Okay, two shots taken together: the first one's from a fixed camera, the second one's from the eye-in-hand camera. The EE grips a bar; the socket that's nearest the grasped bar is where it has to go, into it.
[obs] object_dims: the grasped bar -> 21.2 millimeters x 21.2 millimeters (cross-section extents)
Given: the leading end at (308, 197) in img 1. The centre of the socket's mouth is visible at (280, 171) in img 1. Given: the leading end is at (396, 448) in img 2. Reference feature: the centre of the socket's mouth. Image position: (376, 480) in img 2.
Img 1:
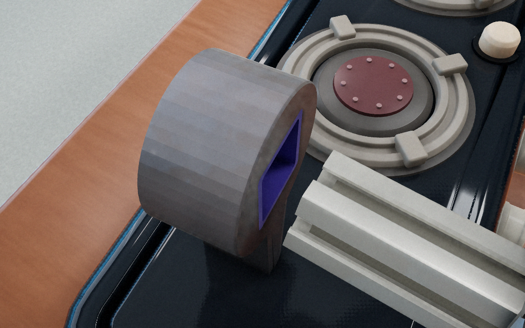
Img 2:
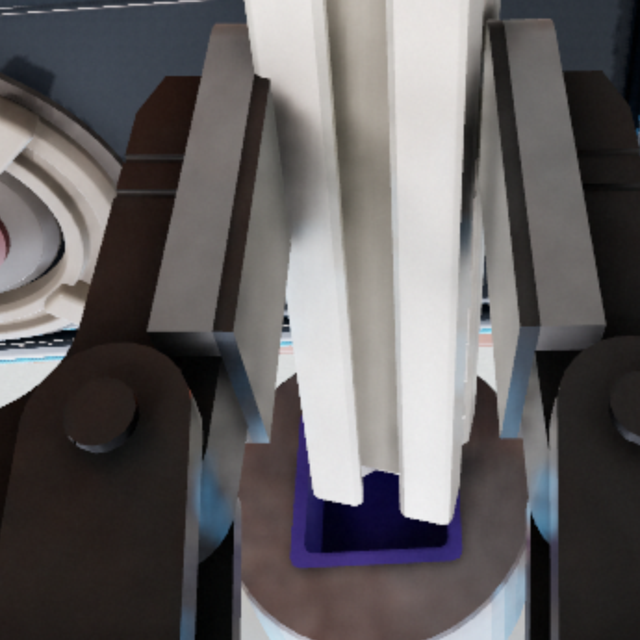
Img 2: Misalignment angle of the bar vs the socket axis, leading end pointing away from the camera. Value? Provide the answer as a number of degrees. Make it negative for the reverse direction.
-5

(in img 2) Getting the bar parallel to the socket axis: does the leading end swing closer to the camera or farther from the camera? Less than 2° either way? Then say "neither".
Farther

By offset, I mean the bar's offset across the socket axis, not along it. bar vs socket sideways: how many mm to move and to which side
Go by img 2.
4.1 mm, left

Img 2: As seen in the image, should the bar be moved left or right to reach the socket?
Left

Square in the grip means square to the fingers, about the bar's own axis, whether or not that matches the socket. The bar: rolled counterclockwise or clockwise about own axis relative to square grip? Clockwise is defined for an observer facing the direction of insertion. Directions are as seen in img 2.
Clockwise

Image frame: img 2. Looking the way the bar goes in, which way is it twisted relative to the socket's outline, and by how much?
Clockwise, 14°

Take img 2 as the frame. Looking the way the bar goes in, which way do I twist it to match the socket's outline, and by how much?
Counterclockwise, 14°
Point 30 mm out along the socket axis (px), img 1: (384, 213)
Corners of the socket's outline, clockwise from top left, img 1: (299, 116), (295, 164), (262, 223), (261, 180)
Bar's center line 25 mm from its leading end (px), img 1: (393, 244)
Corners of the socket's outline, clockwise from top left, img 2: (312, 420), (442, 413), (448, 546), (303, 553)
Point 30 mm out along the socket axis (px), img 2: (355, 384)
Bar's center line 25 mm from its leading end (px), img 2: (393, 345)
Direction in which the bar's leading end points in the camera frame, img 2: [0.01, 0.77, 0.63]
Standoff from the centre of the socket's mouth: 10.2 mm
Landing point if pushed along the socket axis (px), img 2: (402, 477)
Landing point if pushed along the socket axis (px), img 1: (273, 183)

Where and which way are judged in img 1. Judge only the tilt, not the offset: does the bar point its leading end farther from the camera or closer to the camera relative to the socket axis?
Closer

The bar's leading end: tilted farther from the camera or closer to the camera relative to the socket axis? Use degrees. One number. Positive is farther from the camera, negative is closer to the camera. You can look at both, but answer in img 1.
-3
